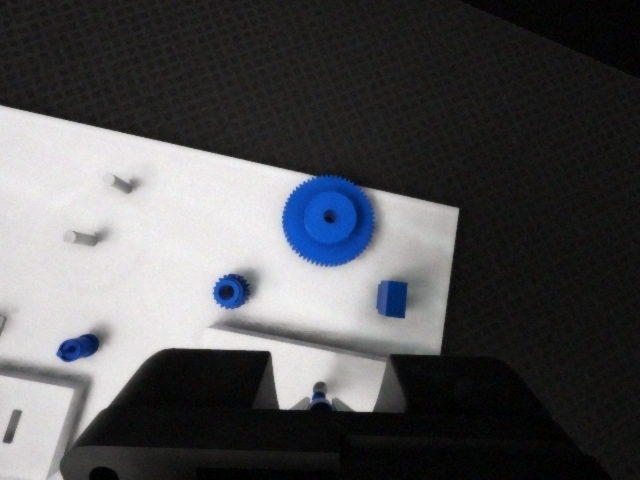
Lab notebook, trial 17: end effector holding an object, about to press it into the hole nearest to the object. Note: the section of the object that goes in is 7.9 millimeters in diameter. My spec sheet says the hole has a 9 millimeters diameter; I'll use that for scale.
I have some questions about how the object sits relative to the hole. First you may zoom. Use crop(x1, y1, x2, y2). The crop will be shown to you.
crop(270, 320, 370, 420)
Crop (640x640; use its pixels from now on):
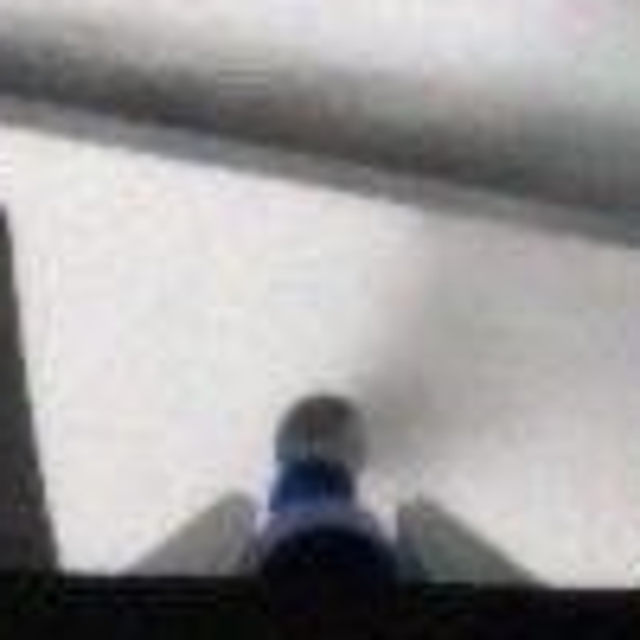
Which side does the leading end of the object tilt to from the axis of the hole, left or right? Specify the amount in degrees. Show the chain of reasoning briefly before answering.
Leading end at (312, 504)
10 mm back along its center line: (317, 540)
If it were straight, that would be at (320, 553)
The difference has a component of 1.0 px left
At about 11.99 px/mm, that's 1.0 / 11.99 = 0.1 mm
Its rear end leans asin(0.1 / 10) = 1° that way, so its leading end points right
Final answer: right, 1°
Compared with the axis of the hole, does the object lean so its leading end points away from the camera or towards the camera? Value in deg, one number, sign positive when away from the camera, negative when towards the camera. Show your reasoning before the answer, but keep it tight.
If it were straight, the object would be seen about 21° from end-on
It's seen about 15° from end-on
Its rear end leans 21 - 15 = 6° towards the camera, so its leading end points away from the camera
Final answer: 6
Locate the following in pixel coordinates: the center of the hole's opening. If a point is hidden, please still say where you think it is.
(323, 445)
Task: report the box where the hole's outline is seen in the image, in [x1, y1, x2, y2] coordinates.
[276, 394, 371, 497]
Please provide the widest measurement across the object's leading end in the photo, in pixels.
98 px
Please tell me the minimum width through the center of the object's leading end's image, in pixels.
88 px
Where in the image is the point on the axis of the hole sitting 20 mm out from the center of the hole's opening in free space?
(343, 536)
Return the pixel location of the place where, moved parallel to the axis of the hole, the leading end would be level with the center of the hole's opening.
(306, 472)
